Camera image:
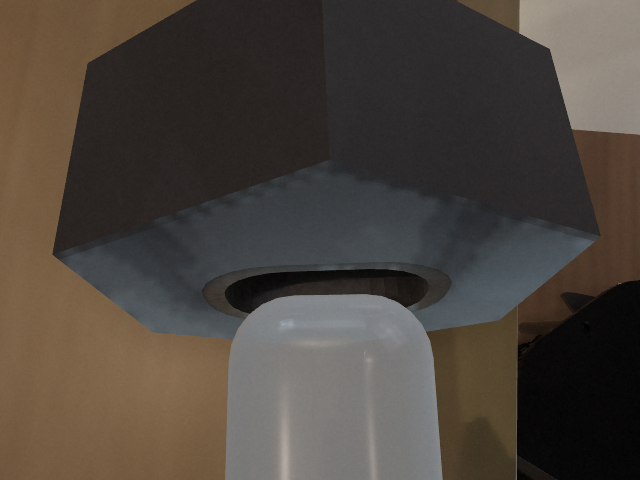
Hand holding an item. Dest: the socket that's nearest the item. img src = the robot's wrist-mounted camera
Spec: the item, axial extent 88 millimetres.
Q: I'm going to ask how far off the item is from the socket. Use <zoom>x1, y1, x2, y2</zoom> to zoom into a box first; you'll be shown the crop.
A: <zoom>150, 120, 510, 480</zoom>
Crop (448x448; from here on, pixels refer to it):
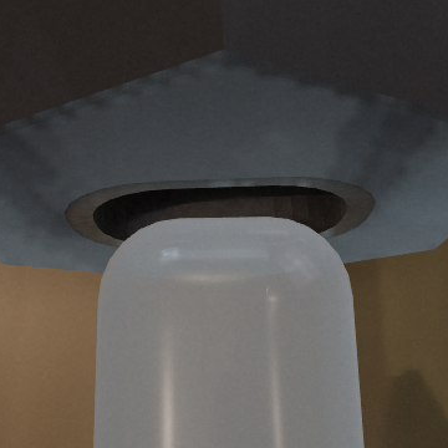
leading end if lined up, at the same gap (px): [220, 224]
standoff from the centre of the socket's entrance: 0.7 mm
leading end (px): [222, 220]
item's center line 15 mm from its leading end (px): [225, 330]
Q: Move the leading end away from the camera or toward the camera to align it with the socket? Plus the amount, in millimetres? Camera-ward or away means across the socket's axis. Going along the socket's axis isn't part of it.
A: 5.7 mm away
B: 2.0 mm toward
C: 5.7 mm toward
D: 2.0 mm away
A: D
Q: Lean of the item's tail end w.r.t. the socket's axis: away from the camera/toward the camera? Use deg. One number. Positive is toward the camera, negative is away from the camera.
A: -8
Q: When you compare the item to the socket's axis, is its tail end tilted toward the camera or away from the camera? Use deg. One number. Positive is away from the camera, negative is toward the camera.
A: 8
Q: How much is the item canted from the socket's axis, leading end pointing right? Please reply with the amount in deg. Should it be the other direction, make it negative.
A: 1
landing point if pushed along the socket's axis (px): [222, 215]
